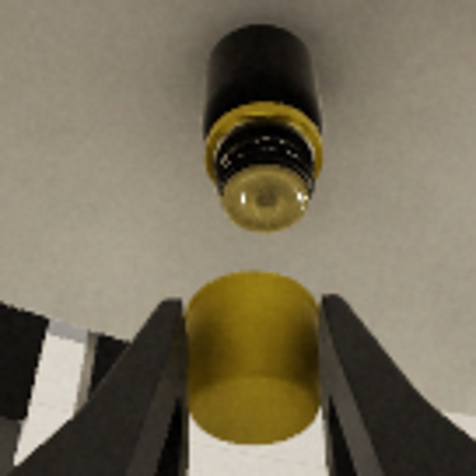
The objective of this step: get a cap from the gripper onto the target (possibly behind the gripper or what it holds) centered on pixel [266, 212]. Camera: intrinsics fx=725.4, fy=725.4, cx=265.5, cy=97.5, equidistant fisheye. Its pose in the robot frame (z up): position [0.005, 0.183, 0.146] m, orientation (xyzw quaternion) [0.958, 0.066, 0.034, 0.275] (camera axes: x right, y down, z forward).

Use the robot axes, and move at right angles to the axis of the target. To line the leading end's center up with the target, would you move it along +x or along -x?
+x

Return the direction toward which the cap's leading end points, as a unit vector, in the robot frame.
[0.01, -0.05, -1.00]

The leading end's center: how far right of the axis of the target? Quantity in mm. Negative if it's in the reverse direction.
-3

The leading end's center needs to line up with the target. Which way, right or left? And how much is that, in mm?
3 mm right

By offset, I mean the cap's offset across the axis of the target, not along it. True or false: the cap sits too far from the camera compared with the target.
True

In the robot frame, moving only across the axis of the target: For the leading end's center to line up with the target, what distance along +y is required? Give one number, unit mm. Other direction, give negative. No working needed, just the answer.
7

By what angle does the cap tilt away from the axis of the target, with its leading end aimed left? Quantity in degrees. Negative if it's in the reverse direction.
-0.1

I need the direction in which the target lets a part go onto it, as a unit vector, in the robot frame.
[0.00, 0.00, -1.00]

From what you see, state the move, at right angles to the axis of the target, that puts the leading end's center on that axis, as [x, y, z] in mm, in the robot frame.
[1.7, 7.0, 0.0]

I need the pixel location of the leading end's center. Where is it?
(252, 319)

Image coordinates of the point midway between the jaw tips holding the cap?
(252, 326)

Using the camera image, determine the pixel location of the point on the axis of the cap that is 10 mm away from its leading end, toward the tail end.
(253, 366)

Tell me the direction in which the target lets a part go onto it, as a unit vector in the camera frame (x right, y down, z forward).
[-0.03, -0.53, 0.85]

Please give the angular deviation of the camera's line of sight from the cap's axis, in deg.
46.6

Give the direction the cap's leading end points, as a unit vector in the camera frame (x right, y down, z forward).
[-0.03, -0.49, 0.87]

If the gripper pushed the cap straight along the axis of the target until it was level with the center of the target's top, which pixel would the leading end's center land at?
(251, 240)
